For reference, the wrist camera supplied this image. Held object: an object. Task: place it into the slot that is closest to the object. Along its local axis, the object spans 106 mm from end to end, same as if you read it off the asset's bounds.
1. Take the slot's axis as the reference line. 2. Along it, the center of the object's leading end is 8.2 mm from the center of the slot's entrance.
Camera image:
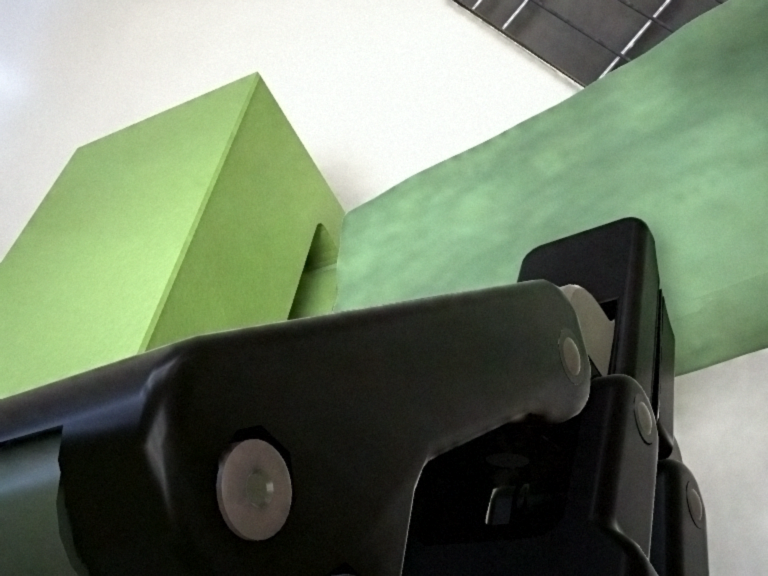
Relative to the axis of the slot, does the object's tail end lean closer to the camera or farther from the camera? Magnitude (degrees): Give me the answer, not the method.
closer, 1 degree

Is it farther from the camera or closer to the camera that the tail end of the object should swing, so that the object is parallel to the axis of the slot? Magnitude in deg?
farther, 1 degree

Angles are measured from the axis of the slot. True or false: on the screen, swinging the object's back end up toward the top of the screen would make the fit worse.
True

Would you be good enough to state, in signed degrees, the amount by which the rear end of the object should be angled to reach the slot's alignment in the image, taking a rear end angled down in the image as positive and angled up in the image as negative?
+9°
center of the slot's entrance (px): (302, 344)
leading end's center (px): (335, 334)
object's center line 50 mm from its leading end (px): (548, 229)
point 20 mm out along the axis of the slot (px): (385, 321)
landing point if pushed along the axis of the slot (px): (302, 343)
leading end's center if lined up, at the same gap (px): (335, 335)
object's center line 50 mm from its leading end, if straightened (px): (564, 269)
